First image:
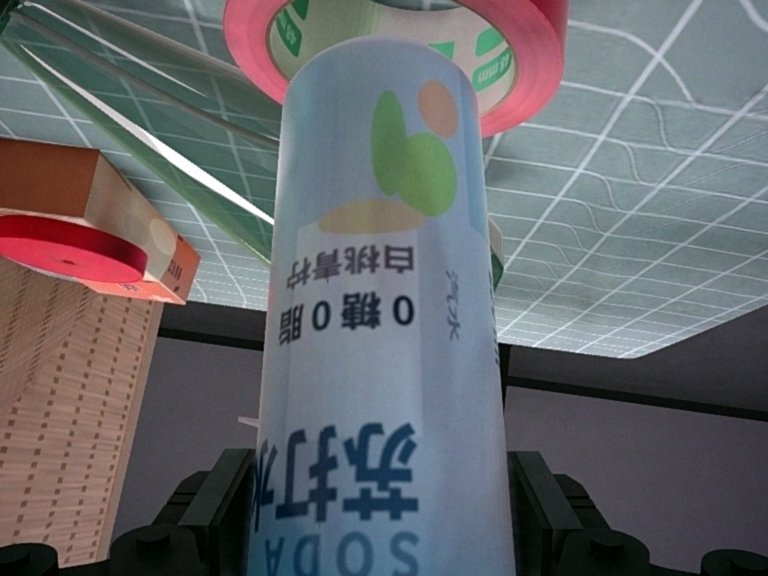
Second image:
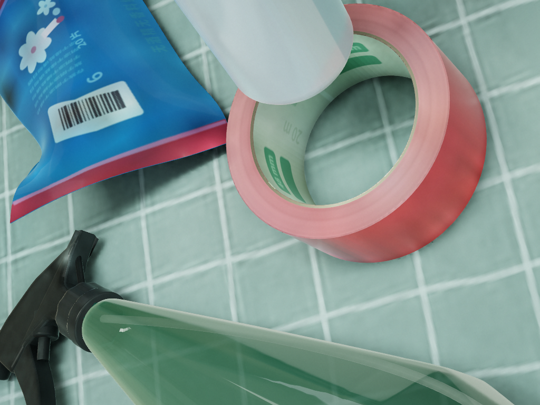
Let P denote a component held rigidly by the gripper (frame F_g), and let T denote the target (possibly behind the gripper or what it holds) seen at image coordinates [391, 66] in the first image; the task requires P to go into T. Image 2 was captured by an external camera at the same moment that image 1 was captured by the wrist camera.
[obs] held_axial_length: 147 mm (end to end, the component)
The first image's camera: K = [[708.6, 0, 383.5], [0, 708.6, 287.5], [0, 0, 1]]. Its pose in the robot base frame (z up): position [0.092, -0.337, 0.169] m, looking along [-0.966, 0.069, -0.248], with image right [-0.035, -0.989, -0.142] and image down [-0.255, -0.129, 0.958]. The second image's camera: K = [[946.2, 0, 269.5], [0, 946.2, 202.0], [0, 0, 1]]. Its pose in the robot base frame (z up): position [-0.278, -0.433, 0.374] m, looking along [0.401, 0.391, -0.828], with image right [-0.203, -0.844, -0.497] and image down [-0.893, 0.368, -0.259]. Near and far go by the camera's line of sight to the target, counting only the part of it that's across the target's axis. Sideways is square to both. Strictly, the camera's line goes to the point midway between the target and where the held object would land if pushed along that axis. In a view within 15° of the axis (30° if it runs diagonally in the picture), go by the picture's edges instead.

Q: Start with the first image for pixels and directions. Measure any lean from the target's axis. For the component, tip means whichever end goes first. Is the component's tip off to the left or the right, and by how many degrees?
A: The left, 7°
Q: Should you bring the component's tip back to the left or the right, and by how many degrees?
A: The right, 7°
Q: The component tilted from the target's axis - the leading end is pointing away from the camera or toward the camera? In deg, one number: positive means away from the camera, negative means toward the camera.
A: 12
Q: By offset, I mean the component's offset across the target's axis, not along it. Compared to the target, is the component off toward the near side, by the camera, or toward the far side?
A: Toward the near side, 19 mm.
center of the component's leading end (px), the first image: (380, 93)
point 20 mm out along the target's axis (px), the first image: (381, 126)
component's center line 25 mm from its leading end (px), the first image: (380, 169)
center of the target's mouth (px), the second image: (330, 117)
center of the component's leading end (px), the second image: (298, 60)
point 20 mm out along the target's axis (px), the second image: (307, 100)
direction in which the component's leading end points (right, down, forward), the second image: [0.40, 0.48, 0.78]
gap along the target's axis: 20 mm
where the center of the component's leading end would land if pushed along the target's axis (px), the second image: (321, 78)
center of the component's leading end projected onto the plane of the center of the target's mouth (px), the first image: (391, 29)
